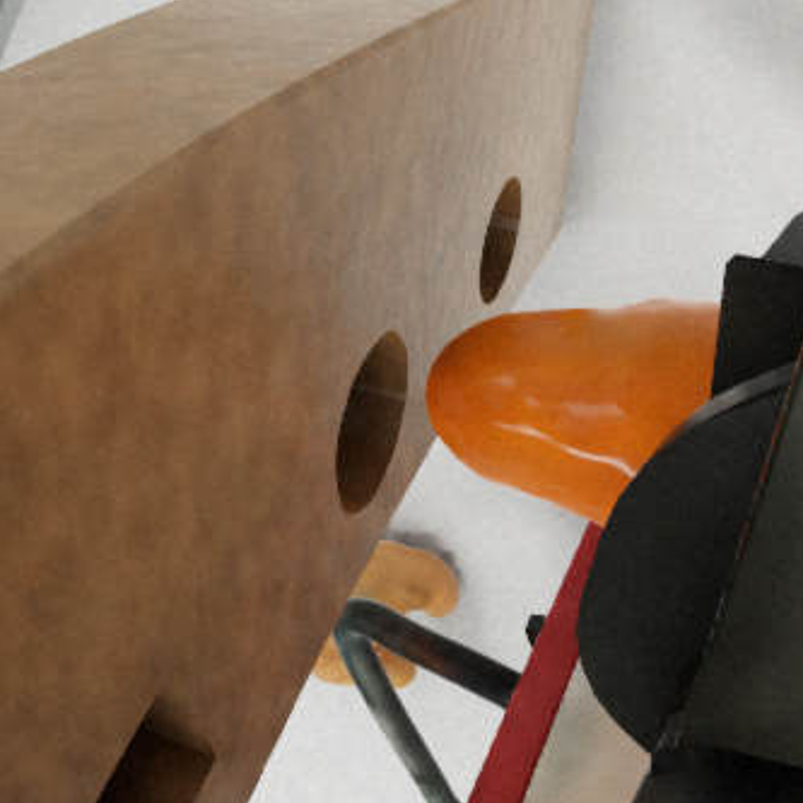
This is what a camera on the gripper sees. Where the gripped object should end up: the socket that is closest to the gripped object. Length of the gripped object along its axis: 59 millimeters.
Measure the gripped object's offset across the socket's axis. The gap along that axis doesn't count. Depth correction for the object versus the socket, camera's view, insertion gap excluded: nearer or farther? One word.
farther
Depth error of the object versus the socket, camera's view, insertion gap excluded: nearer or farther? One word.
nearer
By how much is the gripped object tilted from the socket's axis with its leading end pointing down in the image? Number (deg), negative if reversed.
4
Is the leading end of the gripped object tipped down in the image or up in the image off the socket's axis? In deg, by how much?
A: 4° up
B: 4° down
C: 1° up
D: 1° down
B
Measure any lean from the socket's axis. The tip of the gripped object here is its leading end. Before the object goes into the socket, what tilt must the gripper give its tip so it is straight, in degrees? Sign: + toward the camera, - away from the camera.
-9°
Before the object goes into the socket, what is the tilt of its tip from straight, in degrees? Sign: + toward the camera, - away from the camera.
+9°
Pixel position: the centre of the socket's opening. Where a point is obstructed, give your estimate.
(373, 423)
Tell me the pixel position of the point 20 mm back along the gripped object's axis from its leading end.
(633, 419)
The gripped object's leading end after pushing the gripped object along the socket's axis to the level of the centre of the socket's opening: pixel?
(366, 368)
